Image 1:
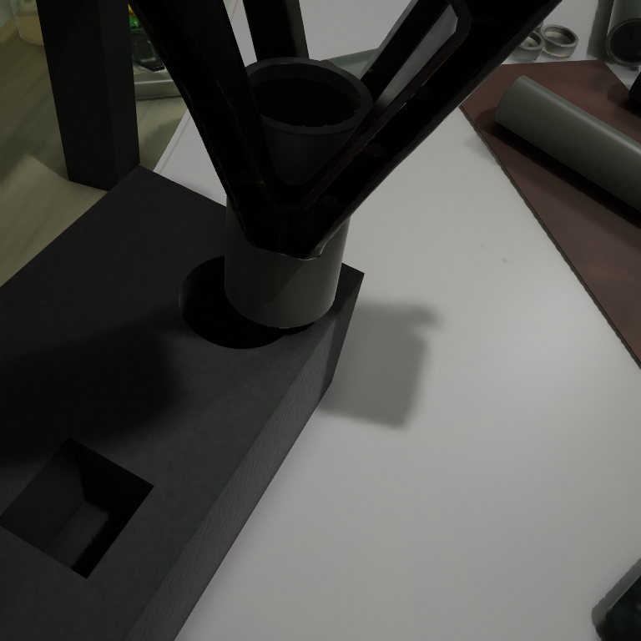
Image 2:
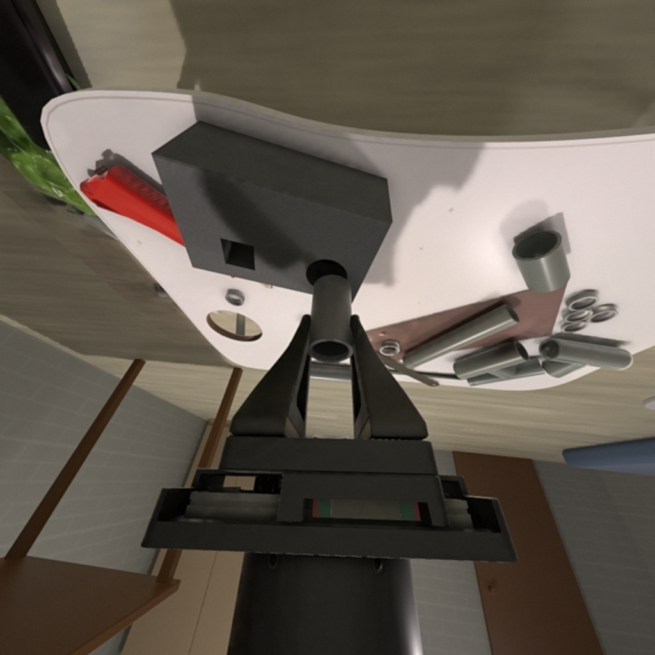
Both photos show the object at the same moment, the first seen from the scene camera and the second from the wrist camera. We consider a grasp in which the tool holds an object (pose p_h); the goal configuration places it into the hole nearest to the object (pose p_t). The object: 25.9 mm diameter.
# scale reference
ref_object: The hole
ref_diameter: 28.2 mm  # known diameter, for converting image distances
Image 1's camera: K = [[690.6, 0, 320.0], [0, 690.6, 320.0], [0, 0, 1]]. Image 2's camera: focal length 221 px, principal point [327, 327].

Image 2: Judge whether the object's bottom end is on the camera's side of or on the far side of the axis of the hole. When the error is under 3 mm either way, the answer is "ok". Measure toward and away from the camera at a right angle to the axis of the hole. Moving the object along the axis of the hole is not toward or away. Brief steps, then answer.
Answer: Image 2: leading end at [332, 289], hole at [326, 276]
Image 1: leading end at [280, 286], hole at [240, 299]
Let g be the gap along the axis, d the offset away from image 2's camera, and s the offset to the right in image 2
s ≈ 4.9 mm
In image 2 it looks 8.1 mm out along the axis: 0.68 g + 0.74 d - 0.02 s = 8.1
In image 1 it looks 9.0 mm across the axis (right is positive): 0.94 d + 0.33 s = 9.0
Solving: g = 3.5 mm, d = 7.9 mm
Answer: Far side
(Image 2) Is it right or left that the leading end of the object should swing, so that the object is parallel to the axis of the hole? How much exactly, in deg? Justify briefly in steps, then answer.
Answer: Leading end at [332, 289]
50 mm back along its center line: [330, 351]
If it were straight, that would be at [324, 352]
The difference has a component of 5.4 px right
At about 1.77 px/mm, that's 5.4 / 1.77 = 3.1 mm
Its back end leans asin(3.1 / 50) = 4° that way, so its leading end points left
Answer: Right, 4°
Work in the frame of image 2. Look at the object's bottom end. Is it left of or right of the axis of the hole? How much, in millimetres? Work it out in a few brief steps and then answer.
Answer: Leading end at [332, 289], hole at [326, 276]
Gap along the axis ≈ 3.5 mm
Pushed straight in, it lands at [332, 285]
Its miss has a component of 7.0 px right
Scale that way ≈ 1.45 px/mm
Offset = 7.0 / 1.45 = 4.8 mm
Answer: Right, 4.8 mm
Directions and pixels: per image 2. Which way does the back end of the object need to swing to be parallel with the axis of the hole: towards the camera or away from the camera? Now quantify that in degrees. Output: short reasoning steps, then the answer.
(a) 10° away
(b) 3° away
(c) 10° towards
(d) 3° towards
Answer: Leading end at [332, 289]
50 mm back along its center line: [330, 351]
If it were straight, that would be at [324, 352]
The difference has a component of 2.0 px towards the camera
At about 0.84 px/mm, that's 2.0 / 0.84 = 2.4 mm
Its back end leans asin(2.4 / 50) = 3° that way, so its leading end points away from the camera
Answer: b
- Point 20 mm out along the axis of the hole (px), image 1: [245, 240]
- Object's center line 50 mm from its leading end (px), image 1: [302, 93]
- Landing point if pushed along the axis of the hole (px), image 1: [278, 296]
